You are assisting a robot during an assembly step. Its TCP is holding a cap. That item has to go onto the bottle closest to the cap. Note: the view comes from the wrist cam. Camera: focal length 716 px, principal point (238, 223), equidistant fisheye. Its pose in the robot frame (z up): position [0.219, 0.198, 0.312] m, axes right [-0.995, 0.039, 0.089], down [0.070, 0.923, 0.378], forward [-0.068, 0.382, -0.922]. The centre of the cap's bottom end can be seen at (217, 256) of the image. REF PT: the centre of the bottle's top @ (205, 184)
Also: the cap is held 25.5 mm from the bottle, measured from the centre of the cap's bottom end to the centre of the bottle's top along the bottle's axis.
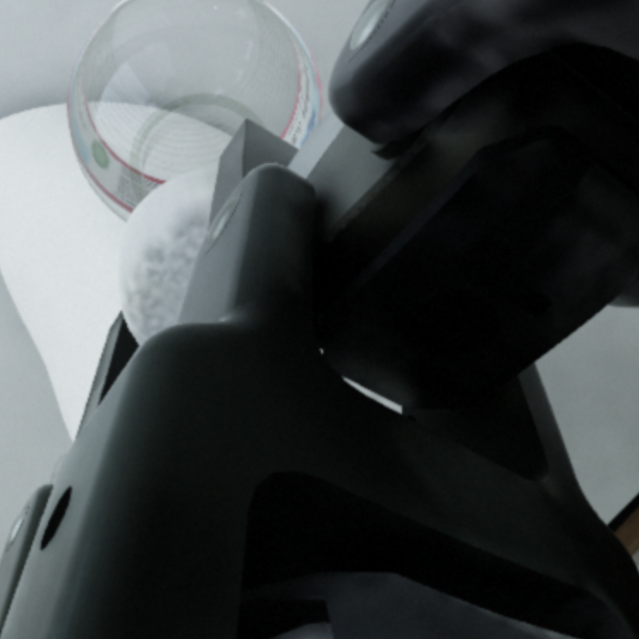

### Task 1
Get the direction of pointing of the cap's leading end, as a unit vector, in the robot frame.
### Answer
[0.07, -0.11, -0.99]
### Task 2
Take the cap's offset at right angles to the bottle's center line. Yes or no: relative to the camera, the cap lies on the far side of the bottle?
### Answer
Yes
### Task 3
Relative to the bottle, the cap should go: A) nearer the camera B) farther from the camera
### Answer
A
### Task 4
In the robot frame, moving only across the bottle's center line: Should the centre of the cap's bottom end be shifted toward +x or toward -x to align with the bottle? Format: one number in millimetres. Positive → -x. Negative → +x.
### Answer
-0.4
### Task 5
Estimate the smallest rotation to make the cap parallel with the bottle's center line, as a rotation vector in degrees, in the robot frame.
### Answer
[6, 4, 0]
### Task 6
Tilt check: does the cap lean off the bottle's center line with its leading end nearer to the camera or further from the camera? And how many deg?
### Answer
Nearer, 6.6 degrees
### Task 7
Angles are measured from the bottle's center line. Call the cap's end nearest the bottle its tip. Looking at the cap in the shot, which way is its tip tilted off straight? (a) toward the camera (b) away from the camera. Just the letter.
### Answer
a
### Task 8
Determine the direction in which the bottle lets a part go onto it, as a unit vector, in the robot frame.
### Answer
[0.00, 0.00, -1.00]
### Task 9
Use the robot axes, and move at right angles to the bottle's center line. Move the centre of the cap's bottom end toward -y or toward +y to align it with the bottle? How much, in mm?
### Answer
-y, 2.0 mm
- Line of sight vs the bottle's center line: 19.3 degrees
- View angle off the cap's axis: 31.9 degrees
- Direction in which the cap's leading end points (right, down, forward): [-0.17, -0.47, 0.87]
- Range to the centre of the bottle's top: 12.5 cm
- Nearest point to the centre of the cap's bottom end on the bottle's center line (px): (213, 243)
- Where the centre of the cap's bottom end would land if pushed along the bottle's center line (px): (208, 195)
